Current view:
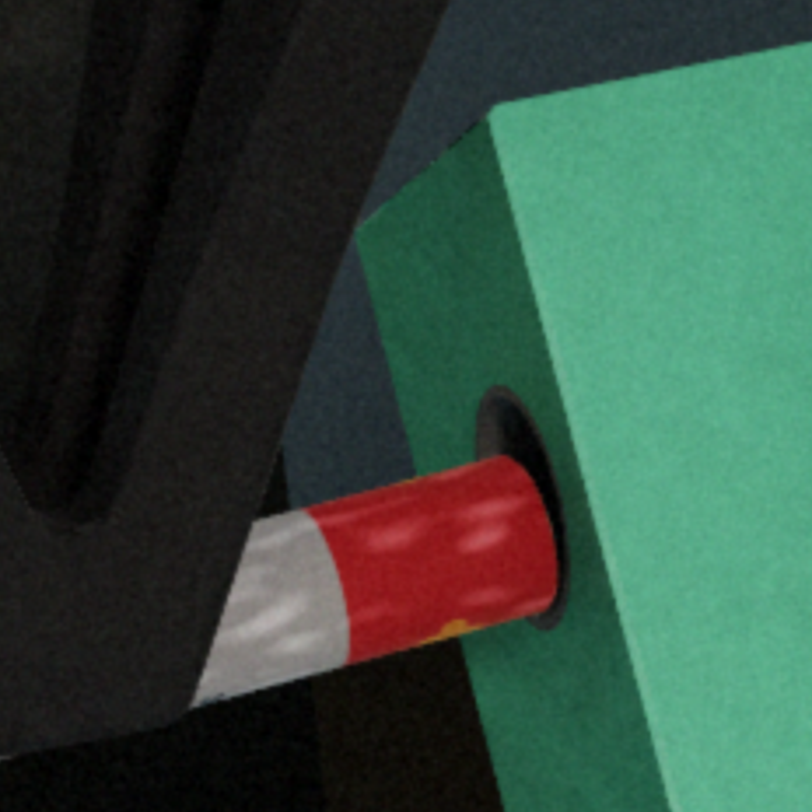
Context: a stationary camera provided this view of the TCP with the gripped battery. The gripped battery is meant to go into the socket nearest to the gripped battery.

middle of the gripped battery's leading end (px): (544,527)
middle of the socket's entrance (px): (521,508)
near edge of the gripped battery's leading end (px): (567,522)
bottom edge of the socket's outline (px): (545,619)
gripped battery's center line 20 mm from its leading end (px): (253,606)
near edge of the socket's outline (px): (557,500)
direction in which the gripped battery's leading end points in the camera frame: [0.94, -0.25, 0.23]

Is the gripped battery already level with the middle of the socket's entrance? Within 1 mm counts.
yes
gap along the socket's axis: 1 mm
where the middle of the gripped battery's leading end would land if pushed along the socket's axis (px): (552,525)
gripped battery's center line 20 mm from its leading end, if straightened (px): (252,590)
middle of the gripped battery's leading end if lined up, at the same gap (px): (513,509)

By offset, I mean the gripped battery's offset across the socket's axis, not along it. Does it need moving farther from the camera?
Yes.

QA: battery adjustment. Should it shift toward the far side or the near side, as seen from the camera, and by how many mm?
Far side, 5 mm

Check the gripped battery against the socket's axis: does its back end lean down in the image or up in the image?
down

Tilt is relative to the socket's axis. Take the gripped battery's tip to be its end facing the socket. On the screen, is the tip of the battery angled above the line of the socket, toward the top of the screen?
Yes
